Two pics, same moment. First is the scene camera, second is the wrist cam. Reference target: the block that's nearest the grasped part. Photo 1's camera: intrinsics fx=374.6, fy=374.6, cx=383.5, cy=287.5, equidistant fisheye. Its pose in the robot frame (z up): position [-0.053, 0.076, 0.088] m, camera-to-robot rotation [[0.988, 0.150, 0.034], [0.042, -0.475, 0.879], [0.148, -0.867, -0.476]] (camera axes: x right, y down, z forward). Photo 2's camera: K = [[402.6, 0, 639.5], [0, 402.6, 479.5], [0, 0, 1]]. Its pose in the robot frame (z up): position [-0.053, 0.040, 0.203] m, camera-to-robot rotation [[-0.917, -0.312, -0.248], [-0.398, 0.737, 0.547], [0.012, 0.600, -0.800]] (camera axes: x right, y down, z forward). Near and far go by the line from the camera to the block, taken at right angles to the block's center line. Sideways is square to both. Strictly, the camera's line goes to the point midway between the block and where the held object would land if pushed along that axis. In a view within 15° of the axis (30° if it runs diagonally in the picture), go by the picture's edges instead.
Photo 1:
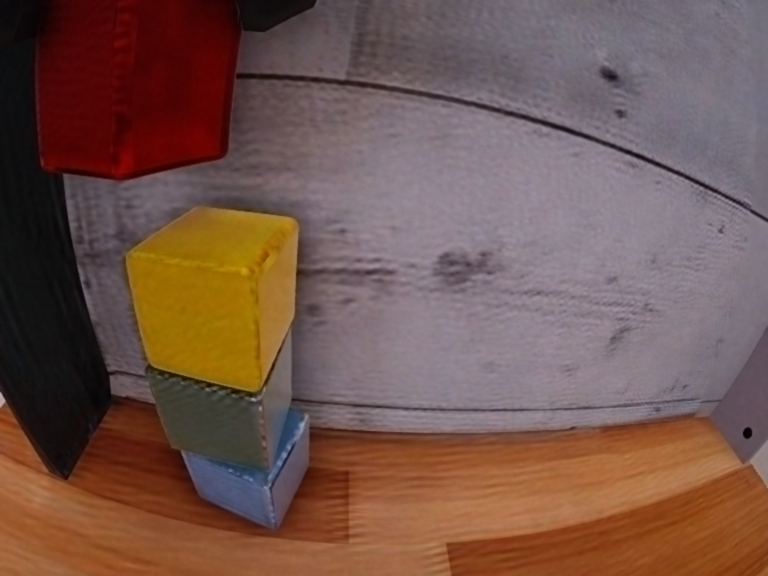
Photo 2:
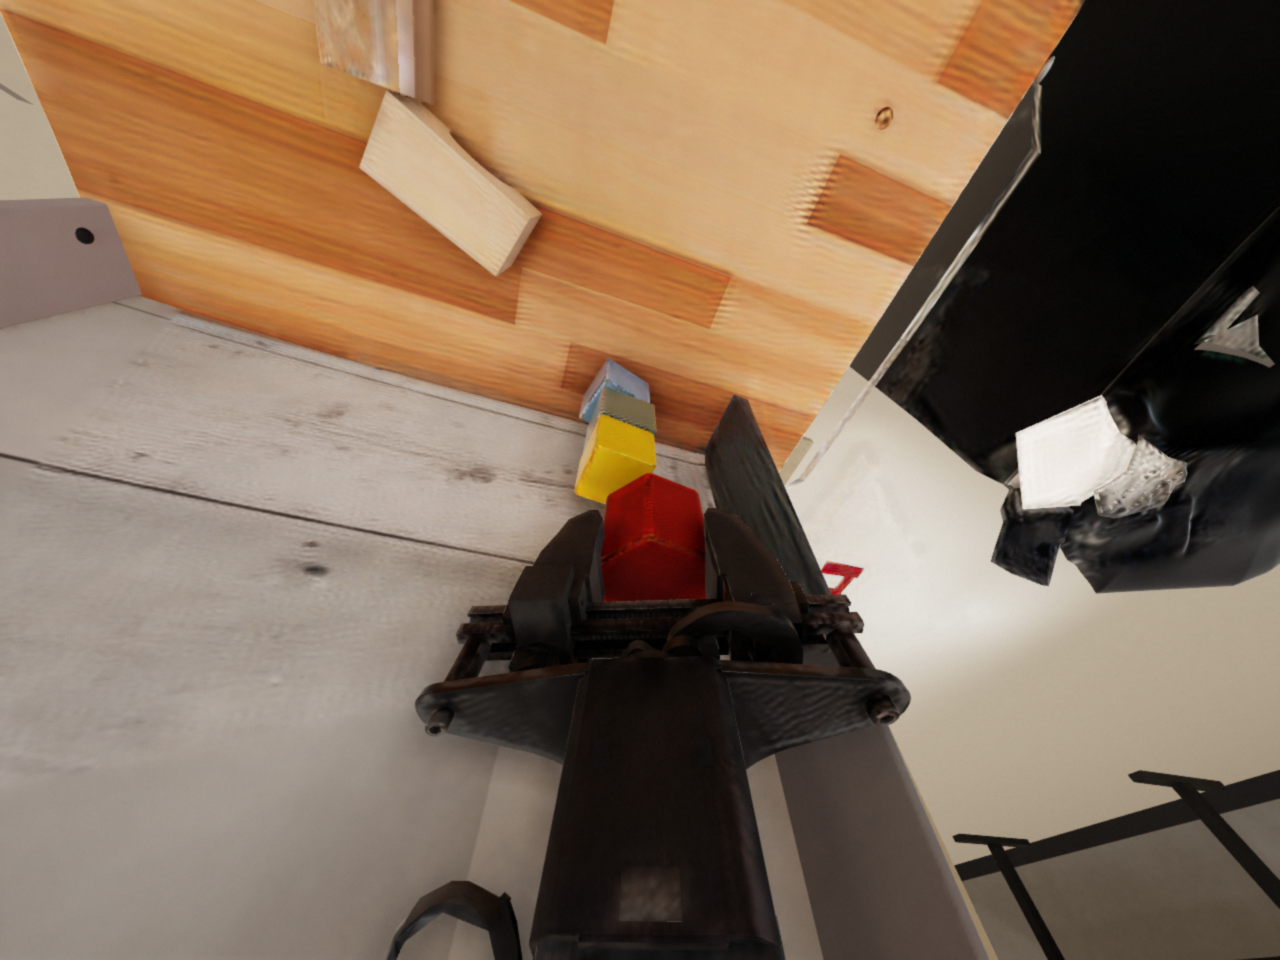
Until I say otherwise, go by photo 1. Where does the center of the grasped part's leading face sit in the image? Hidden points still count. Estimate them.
[139, 147]
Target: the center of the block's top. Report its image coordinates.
[217, 230]
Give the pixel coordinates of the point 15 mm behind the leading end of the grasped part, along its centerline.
[140, 75]
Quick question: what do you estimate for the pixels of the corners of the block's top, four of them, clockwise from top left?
[124, 250], [193, 204], [298, 217], [256, 270]
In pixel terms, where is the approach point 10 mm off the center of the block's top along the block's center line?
[217, 184]
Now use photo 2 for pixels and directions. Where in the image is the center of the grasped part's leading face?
[653, 515]
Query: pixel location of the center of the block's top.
[614, 481]
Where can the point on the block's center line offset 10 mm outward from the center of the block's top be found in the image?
[613, 495]
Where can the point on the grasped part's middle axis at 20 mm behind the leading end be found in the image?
[654, 546]
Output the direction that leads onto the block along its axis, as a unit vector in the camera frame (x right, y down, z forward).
[-0.01, -0.60, 0.80]
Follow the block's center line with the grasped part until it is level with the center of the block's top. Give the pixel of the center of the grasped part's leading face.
[652, 489]
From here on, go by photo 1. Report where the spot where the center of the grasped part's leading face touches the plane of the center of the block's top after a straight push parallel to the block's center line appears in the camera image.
[144, 226]
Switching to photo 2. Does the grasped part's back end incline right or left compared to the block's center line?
Left
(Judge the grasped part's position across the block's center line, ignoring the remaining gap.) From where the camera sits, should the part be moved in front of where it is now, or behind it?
in front
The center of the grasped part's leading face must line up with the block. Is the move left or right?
Left
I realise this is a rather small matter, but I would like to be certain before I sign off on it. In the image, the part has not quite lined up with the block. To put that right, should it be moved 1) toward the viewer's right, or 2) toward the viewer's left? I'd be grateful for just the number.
2
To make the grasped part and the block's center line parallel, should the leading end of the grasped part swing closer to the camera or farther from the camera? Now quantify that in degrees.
6° closer
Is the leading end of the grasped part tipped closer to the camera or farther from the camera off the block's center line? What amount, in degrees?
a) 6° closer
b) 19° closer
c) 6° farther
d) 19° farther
c
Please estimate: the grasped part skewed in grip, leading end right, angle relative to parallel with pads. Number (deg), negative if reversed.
0
